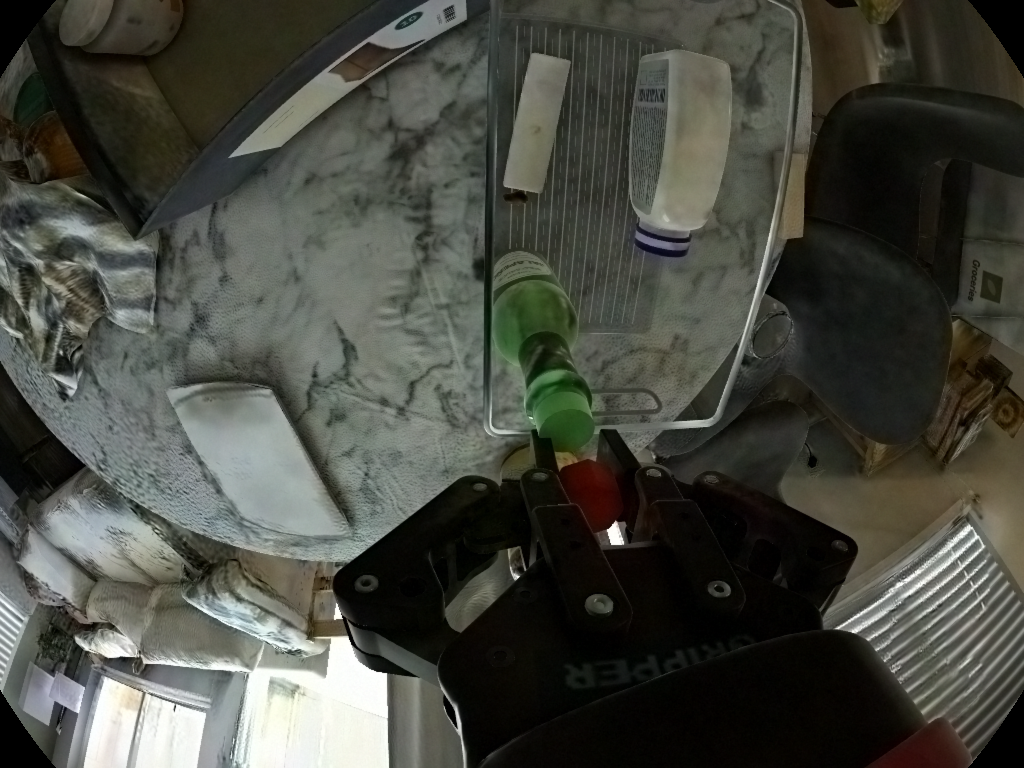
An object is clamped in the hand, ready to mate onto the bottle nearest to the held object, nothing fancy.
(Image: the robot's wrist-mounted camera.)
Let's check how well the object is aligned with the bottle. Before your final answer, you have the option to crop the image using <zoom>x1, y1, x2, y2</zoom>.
<zoom>470, 380, 650, 560</zoom>
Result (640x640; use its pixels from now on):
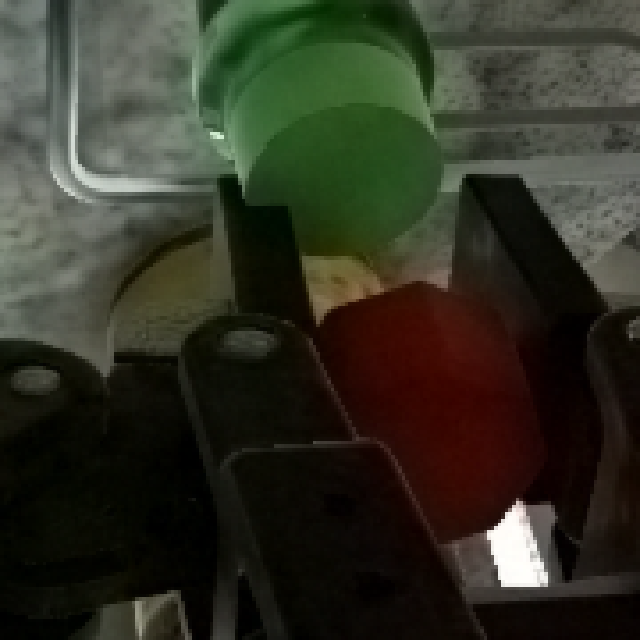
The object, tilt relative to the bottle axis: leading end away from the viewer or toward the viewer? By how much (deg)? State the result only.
away, 12°
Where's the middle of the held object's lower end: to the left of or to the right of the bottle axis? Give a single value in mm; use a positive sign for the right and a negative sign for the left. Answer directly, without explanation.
0.1
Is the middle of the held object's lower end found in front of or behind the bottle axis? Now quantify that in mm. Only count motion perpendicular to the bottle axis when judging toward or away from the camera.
behind, 9.2 mm
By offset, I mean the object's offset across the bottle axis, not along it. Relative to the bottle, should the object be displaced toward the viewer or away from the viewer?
Toward the viewer
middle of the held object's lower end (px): [405, 382]
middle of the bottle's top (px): [345, 184]
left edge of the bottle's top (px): [247, 214]
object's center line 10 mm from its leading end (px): [422, 445]
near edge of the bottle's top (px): [323, 108]
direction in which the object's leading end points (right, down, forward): [-0.02, -0.39, 0.92]
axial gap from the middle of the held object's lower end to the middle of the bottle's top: 21.0 mm
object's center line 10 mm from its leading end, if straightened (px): [427, 459]
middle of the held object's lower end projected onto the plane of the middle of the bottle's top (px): [364, 242]
